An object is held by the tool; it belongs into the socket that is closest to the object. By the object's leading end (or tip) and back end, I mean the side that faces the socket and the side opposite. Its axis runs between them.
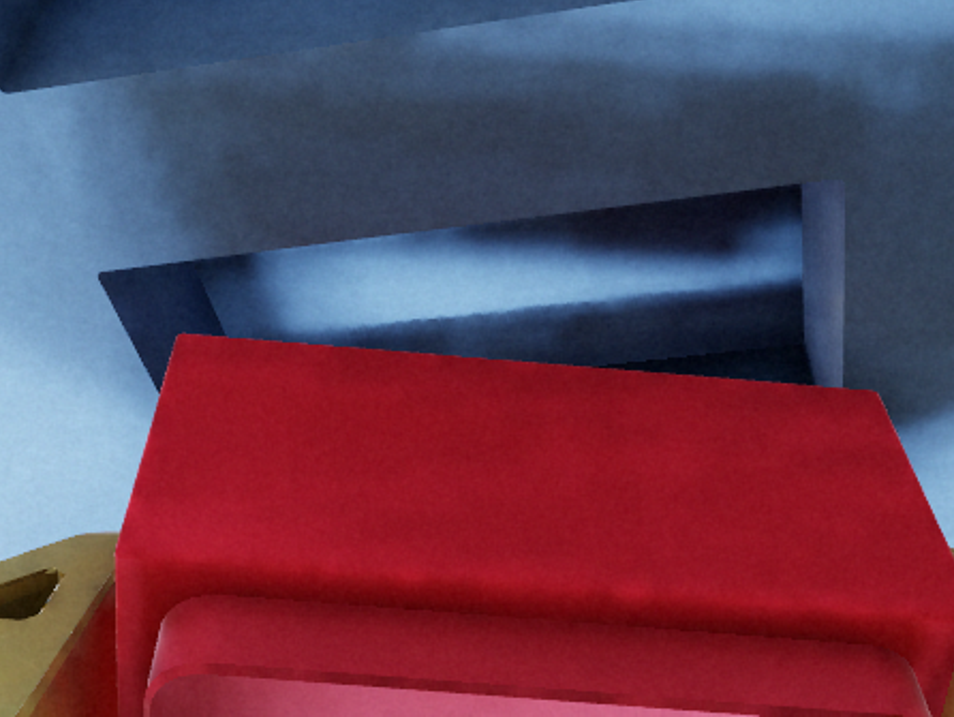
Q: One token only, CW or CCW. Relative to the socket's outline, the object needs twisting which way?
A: CCW
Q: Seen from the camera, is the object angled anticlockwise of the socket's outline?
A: No
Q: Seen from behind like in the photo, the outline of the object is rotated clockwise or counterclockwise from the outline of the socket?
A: clockwise
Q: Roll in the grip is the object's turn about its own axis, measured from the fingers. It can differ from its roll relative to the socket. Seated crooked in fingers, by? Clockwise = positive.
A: +6°
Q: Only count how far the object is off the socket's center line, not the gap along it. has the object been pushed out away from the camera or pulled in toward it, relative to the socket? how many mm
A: pushed out away from the camera, 6.7 mm
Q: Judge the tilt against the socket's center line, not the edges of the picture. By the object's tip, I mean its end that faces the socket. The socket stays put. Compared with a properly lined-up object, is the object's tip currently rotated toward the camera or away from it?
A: The tip is rotated 13° away from the camera.
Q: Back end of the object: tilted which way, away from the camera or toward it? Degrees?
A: Toward the camera, 13°
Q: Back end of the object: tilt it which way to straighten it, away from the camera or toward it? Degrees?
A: Away from the camera, 13°
